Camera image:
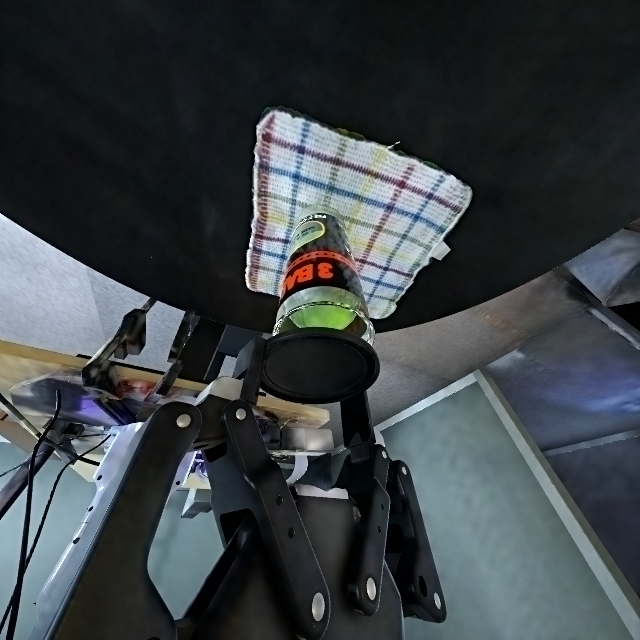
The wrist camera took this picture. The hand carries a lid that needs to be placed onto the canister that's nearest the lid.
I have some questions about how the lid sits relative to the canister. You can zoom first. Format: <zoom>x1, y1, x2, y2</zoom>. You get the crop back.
<zoom>240, 260, 430, 450</zoom>
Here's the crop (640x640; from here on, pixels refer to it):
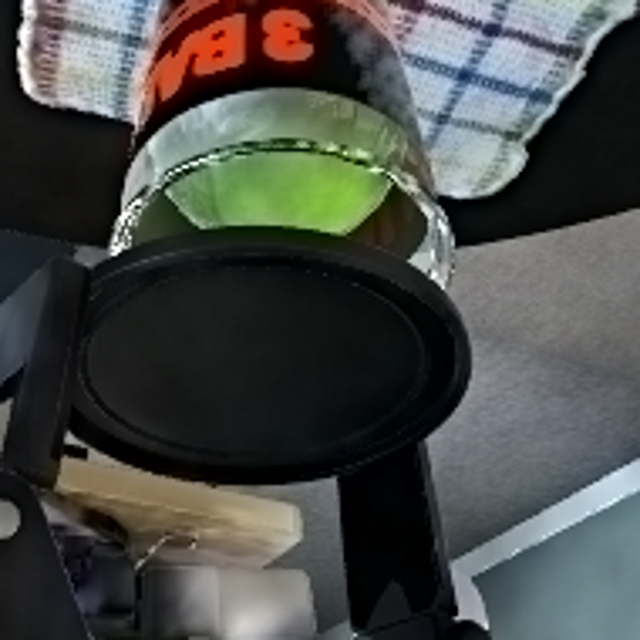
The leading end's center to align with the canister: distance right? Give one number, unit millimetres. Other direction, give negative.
6
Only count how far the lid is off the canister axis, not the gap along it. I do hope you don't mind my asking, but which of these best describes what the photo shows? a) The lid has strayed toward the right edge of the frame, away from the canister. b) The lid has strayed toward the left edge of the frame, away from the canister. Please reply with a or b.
b
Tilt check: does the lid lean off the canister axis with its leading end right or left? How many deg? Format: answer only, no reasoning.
0°
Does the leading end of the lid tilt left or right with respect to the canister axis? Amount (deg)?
0°
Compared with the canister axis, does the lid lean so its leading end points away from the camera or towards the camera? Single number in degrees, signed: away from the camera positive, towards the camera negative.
0
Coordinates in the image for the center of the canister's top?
(281, 279)
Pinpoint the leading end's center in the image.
(254, 367)
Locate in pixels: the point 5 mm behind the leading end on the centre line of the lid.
(254, 390)
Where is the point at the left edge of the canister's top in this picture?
(107, 283)
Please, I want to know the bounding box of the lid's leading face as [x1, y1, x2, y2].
[38, 220, 467, 465]
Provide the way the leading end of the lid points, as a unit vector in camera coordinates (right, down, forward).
[-0.02, -0.70, 0.72]
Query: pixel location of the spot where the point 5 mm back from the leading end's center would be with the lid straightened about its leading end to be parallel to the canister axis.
(254, 390)
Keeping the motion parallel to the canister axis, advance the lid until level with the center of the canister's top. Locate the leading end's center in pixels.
(253, 277)
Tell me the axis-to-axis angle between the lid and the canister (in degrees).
0
